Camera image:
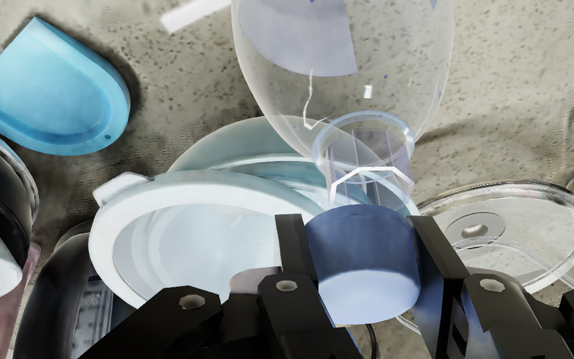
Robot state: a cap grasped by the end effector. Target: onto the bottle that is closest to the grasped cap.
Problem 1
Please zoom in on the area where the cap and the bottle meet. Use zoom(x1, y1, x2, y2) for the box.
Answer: zoom(230, 109, 480, 359)
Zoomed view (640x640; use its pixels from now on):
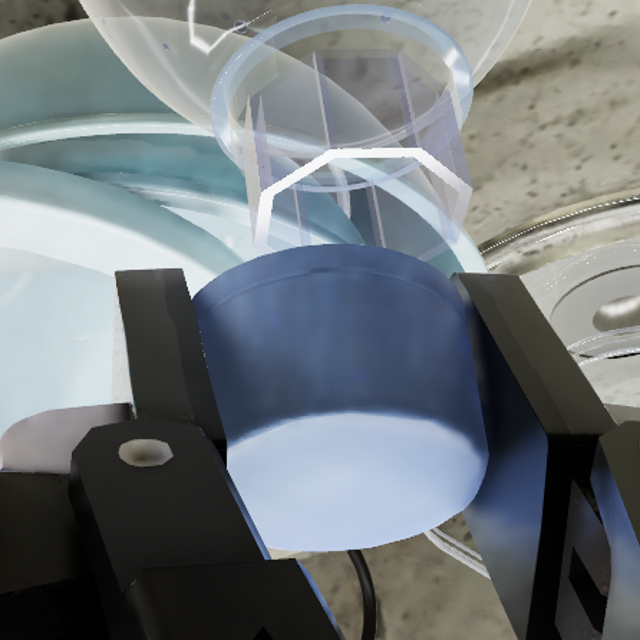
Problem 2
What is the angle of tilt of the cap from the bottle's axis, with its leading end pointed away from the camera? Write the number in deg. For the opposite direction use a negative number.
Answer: -1
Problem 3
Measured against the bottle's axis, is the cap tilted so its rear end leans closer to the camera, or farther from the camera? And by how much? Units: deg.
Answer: 1 degree farther
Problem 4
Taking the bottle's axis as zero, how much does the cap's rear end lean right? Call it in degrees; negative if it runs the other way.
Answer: -1
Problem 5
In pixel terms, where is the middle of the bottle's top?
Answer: (361, 218)
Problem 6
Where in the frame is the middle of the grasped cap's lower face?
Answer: (320, 328)
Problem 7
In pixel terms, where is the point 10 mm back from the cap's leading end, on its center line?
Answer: (329, 411)
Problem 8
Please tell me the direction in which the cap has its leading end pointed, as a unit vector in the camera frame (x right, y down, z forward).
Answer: [-0.03, -0.77, 0.63]
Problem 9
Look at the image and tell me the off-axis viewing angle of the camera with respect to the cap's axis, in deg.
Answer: 56
